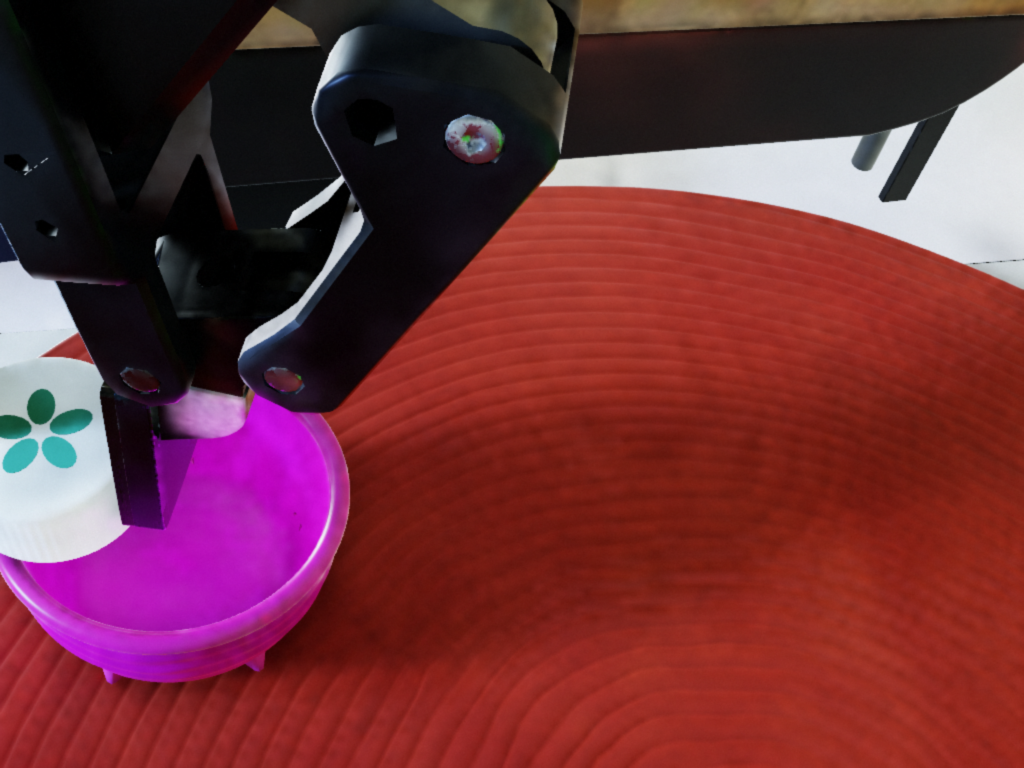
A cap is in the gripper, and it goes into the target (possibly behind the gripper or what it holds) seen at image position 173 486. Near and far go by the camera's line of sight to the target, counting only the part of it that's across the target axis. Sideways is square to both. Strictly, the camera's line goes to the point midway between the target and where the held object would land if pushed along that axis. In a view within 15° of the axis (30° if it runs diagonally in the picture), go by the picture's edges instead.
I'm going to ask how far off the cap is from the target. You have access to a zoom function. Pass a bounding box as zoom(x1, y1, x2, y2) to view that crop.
zoom(0, 138, 630, 768)
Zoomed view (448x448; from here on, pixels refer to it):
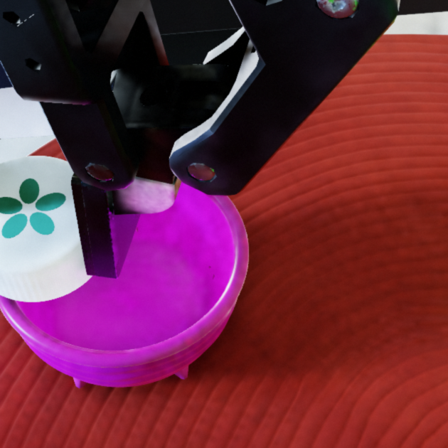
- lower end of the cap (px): (42, 244)
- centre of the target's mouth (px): (123, 247)
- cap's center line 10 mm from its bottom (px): (34, 223)
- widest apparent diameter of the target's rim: 233 px
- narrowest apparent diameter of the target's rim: 187 px
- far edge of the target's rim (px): (103, 162)
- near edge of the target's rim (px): (145, 346)
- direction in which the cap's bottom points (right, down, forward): [-0.13, 0.55, 0.83]
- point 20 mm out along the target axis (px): (116, 197)
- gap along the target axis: 2.9 mm
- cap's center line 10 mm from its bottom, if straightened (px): (35, 219)
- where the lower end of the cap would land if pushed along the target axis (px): (44, 251)

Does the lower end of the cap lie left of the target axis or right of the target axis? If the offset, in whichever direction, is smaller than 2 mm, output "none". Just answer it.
left

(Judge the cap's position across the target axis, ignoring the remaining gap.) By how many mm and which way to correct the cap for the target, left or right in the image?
17.5 mm right

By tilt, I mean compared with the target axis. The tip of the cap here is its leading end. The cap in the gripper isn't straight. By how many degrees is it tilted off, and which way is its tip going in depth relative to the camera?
5°, tip away from the camera
